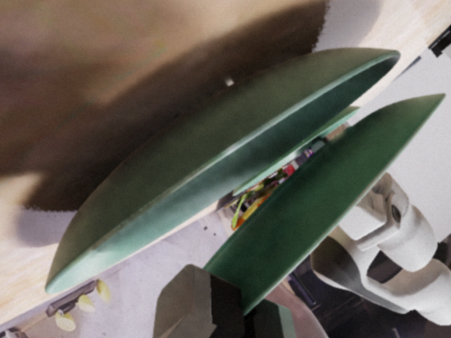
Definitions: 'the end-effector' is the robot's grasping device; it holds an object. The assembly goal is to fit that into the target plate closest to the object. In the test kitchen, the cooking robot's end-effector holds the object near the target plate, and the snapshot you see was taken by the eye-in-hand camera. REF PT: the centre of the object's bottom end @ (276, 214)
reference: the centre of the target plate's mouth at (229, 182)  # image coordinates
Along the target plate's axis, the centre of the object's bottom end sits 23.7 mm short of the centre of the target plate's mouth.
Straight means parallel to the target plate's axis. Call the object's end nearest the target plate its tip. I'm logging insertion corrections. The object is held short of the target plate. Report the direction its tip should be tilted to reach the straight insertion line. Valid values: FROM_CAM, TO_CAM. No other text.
TO_CAM

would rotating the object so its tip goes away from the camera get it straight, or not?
no

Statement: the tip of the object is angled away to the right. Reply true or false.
false

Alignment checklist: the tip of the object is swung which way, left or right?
left

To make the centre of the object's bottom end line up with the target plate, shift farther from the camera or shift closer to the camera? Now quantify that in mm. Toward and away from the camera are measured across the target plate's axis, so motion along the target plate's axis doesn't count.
Can't tell exactly from this view: somewhere between 17 mm closer and 10 mm farther. A closer look or another angle would help.
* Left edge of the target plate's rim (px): (77, 283)
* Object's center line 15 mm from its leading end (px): (299, 236)
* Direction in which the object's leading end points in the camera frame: [-0.68, -0.67, 0.31]
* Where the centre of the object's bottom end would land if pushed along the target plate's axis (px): (247, 171)
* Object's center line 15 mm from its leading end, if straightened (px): (294, 240)
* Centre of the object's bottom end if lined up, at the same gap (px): (260, 227)
